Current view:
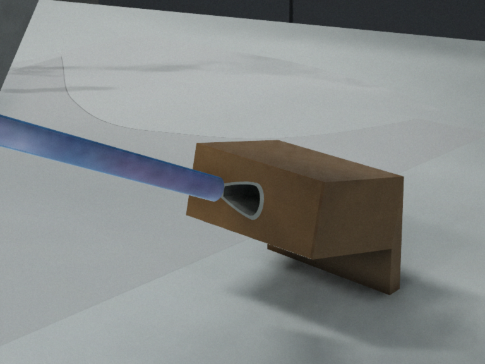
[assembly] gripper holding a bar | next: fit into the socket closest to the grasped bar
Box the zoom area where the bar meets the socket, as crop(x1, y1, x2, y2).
crop(120, 60, 320, 260)
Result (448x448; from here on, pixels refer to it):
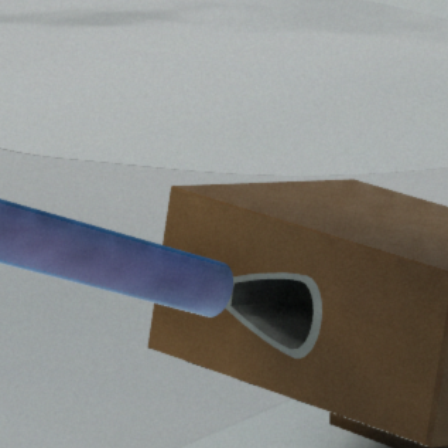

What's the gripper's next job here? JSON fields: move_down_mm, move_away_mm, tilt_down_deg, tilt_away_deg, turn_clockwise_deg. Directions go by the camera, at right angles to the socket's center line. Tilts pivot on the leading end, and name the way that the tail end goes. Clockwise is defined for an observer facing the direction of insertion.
{"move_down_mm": 4.2, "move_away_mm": 1.5, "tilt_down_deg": 11, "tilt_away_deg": 10, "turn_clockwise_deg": 0}
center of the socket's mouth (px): (272, 307)
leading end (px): (192, 282)
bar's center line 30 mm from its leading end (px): (65, 248)
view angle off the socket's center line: 41 degrees
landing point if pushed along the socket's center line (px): (278, 276)
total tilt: 15 degrees
